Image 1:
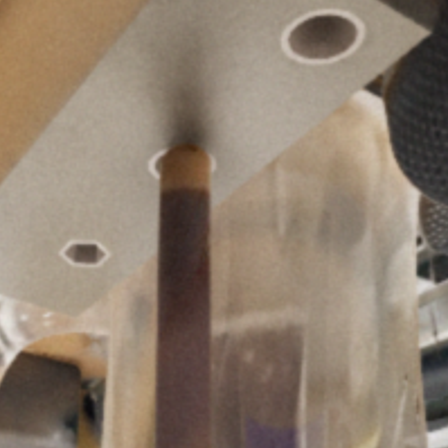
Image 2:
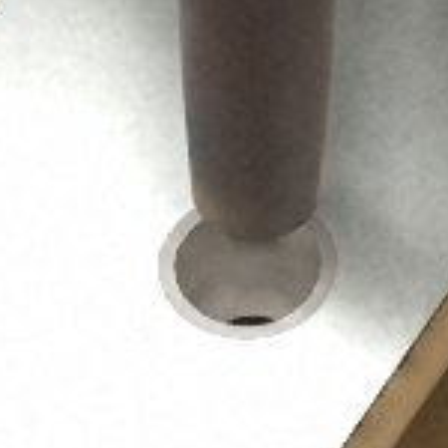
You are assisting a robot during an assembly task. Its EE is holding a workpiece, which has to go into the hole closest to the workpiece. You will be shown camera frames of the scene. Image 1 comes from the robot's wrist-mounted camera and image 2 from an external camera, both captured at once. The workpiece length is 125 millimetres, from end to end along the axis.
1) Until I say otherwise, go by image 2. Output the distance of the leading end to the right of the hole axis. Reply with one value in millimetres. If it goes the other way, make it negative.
0.3
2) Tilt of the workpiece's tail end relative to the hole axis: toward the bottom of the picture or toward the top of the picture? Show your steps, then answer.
Leading end at (257, 194)
20 mm back along its center line: (257, 76)
If it were straight, that would be at (256, 94)
The difference has a component of 18.7 px toward the top of the picture
At about 17.2 px/mm, that's 18.7 / 17.2 = 1.1 mm
Its tail end leans asin(1.1 / 20) = 3° that way, so its leading end points toward the bottom of the picture
Answer: up
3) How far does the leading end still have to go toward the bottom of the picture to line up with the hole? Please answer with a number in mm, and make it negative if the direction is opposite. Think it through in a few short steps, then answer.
Leading end at (257, 194), hole at (248, 264)
Gap along the axis ≈ 1.2 mm
Pushed straight in, it lands at (257, 199)
Its miss has a component of 65.3 px toward the top of the picture
Scale that way ≈ 15.2 px/mm
Offset = 65.3 / 15.2 = 4.3 mm
Answer: 4.3
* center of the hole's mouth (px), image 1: (182, 165)
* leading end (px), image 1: (185, 154)
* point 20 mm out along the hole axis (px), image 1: (180, 273)
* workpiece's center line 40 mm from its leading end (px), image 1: (182, 382)
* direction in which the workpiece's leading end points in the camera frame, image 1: [0.04, -0.92, 0.39]
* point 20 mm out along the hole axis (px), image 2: (245, 175)
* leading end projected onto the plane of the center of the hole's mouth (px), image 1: (185, 148)
